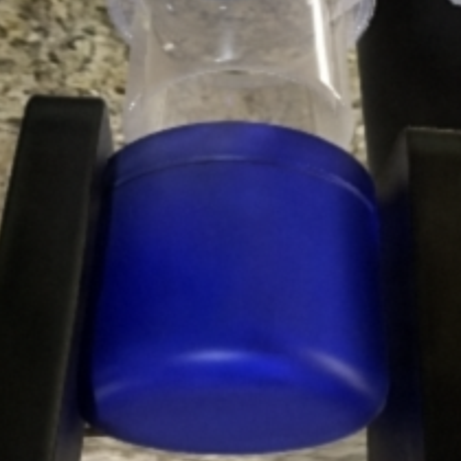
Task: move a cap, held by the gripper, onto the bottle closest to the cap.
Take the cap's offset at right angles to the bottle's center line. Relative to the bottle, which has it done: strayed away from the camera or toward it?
away

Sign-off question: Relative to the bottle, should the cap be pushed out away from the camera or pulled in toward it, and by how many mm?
In toward the camera, 4 mm
